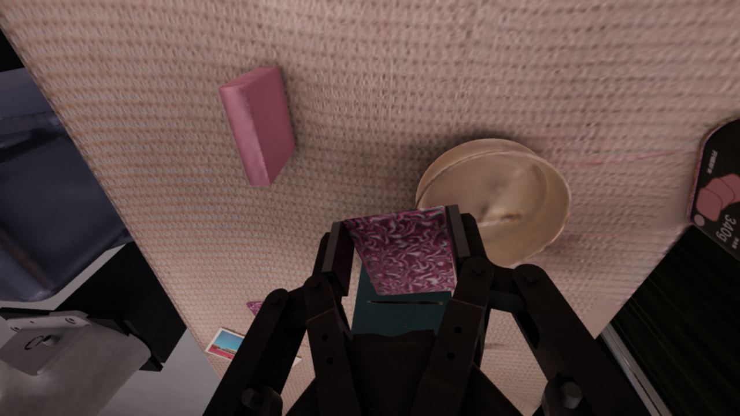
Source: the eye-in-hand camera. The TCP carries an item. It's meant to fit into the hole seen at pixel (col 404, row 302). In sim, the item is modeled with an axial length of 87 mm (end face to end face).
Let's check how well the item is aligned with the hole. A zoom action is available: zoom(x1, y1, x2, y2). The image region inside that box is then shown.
zoom(260, 100, 560, 400)
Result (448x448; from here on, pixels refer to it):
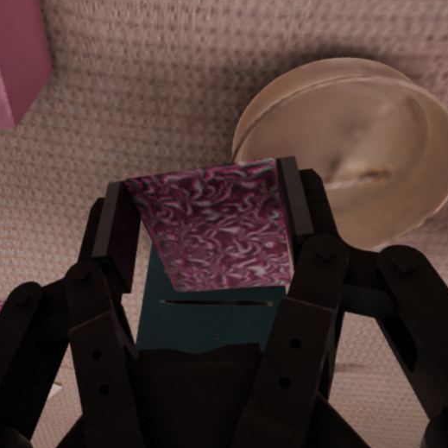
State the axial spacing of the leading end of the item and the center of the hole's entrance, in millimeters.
39 mm
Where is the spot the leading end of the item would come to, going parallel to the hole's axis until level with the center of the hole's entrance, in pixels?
(232, 334)
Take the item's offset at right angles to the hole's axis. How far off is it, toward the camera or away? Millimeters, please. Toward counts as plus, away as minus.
+20 mm
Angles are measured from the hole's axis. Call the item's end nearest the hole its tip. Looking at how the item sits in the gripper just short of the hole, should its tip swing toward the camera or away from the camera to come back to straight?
Its tip should swing 9° toward the camera.
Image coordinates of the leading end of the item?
(232, 288)
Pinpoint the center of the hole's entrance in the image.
(215, 302)
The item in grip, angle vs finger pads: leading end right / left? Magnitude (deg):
0 degrees
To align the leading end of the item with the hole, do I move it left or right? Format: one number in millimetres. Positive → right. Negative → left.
-9
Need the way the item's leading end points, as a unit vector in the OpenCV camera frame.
[0.25, 0.69, 0.68]
